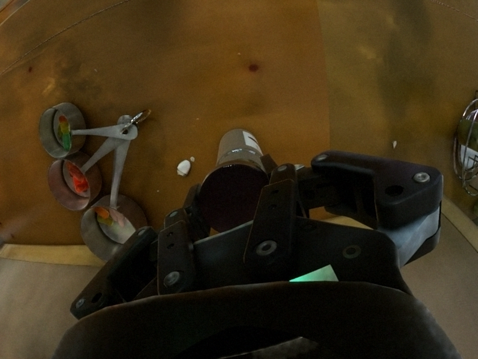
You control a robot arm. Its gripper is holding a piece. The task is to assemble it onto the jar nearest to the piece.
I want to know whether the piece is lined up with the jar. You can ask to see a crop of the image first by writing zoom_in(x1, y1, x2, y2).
zoom_in(160, 110, 300, 250)
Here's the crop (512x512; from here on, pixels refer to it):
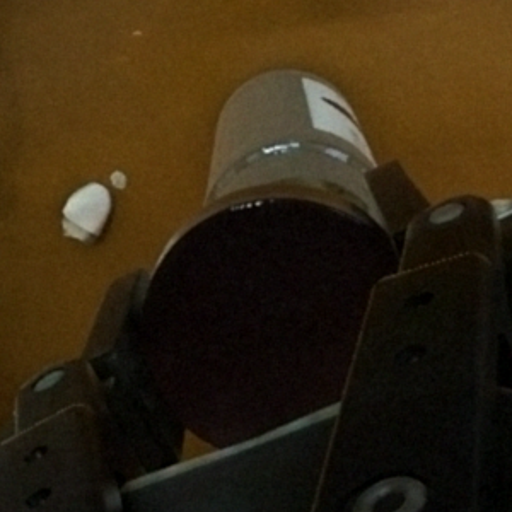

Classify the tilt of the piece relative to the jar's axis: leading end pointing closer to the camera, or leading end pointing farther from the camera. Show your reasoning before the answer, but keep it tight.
Leading end at [281, 313]
10 mm back along its center line: [281, 335]
If it were straight, that would be at [283, 344]
The difference has a component of 8.4 px closer to the camera
At about 5.57 px/mm, that's 8.4 / 5.57 = 1.5 mm
Its rear end leans asin(1.5 / 10) = 9° that way, so its leading end points farther from the camera
Answer: Farther

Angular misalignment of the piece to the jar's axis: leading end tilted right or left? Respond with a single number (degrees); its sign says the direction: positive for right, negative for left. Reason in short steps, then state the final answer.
Leading end at [281, 313]
10 mm back along its center line: [281, 335]
If it were straight, that would be at [283, 344]
The difference has a component of 1.0 px left
At about 6.46 px/mm, that's 1.0 / 6.46 = 0.2 mm
Its rear end leans asin(0.2 / 10) = 1° that way, so its leading end points right
Answer: 1

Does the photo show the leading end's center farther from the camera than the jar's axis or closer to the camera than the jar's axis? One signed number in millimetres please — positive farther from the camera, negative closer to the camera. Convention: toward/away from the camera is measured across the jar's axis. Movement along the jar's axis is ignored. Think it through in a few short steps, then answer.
Leading end at [281, 313], jar at [300, 257]
Gap along the axis ≈ 29.9 mm
Pushed straight on, it lands at [277, 241]
Its miss has a component of 18.2 px closer to the camera
Scale that way ≈ 4.58 px/mm
Offset = 18.2 / 4.58 = 4.0 mm
Answer: -4.0

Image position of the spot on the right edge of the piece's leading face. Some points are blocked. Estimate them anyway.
[413, 302]

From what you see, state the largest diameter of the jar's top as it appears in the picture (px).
192

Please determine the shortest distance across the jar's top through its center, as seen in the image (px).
172

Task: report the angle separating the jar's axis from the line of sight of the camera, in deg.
25

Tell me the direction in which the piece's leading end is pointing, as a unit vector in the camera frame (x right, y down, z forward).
[-0.01, -0.27, 0.96]

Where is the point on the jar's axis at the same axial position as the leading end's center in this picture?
[309, 332]

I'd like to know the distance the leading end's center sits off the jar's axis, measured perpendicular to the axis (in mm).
5.9
